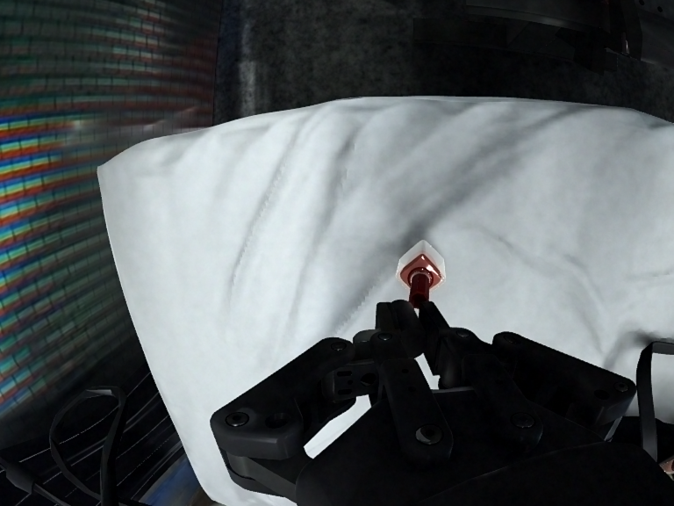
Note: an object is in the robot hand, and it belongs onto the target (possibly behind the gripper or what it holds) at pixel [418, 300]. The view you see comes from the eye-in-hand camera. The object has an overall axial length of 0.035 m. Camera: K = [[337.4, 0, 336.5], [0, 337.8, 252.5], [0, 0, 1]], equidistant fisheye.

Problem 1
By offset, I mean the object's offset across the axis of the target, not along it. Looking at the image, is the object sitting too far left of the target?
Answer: Yes
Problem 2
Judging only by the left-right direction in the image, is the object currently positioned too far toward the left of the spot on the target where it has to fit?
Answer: Yes
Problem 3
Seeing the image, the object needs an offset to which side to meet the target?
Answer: The right
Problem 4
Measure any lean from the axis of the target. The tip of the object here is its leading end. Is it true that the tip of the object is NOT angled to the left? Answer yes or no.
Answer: no
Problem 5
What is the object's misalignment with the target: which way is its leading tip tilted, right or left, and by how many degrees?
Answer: Left, 14 degrees
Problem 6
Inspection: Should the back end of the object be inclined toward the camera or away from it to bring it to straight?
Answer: The back end should be inclined 6° away from the camera.
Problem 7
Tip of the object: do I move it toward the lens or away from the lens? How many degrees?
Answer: Toward the lens, 6°
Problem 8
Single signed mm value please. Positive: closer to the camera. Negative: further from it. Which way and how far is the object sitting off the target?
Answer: 2
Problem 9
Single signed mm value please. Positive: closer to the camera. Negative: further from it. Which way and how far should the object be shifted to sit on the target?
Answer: -2
